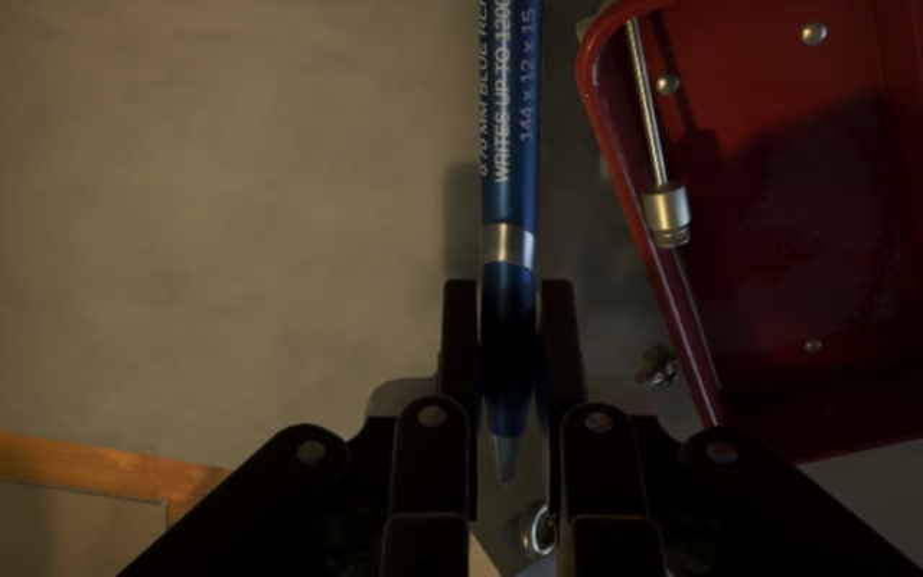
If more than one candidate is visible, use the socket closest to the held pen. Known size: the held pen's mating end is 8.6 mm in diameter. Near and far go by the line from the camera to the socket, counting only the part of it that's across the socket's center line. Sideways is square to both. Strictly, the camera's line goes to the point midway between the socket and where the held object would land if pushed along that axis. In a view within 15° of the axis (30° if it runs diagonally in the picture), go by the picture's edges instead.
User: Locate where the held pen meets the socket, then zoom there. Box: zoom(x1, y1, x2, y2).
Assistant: zoom(370, 327, 620, 577)
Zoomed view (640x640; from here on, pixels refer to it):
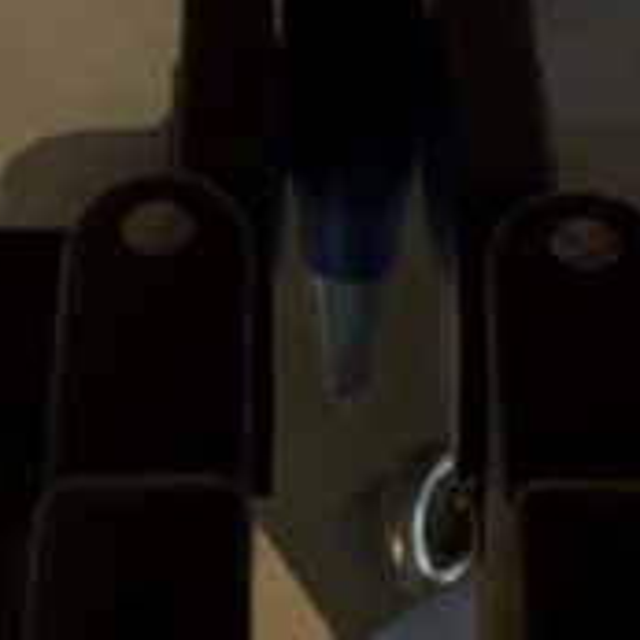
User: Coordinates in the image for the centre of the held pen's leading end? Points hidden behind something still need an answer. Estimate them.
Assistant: (348, 398)
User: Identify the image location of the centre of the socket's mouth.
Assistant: (389, 518)
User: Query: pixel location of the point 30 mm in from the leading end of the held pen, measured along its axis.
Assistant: (351, 94)
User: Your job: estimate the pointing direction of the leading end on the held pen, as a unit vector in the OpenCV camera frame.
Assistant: [0.01, 0.89, 0.45]
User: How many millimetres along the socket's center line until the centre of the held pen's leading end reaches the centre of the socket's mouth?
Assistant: 7.8 mm
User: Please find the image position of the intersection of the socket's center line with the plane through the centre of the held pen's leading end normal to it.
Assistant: (350, 460)
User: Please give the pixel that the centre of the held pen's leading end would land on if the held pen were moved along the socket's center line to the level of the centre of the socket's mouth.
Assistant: (385, 455)
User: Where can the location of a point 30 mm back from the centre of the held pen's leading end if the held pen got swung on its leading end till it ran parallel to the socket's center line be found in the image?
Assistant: (187, 151)
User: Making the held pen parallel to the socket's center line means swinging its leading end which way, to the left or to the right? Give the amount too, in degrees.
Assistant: Right, 26°
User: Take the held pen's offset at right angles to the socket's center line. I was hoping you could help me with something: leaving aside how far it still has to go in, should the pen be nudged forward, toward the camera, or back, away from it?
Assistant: forward
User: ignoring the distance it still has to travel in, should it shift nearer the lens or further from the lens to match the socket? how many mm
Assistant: nearer the lens, 6.4 mm
